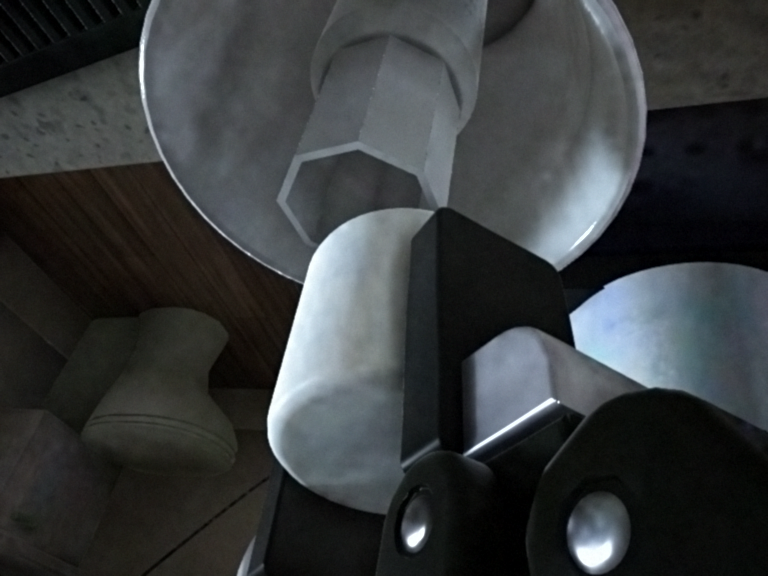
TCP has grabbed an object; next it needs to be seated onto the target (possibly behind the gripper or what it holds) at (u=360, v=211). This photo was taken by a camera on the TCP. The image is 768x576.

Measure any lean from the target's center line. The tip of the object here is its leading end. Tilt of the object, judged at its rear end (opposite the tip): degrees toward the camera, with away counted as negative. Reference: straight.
9°

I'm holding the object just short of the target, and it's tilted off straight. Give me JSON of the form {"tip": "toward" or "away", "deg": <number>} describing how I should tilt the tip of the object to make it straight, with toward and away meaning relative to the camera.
{"tip": "toward", "deg": 9}

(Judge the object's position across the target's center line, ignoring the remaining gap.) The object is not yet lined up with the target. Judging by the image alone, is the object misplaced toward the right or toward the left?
Toward the right

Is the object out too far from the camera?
Yes

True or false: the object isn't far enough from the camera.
False

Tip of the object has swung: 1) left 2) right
1
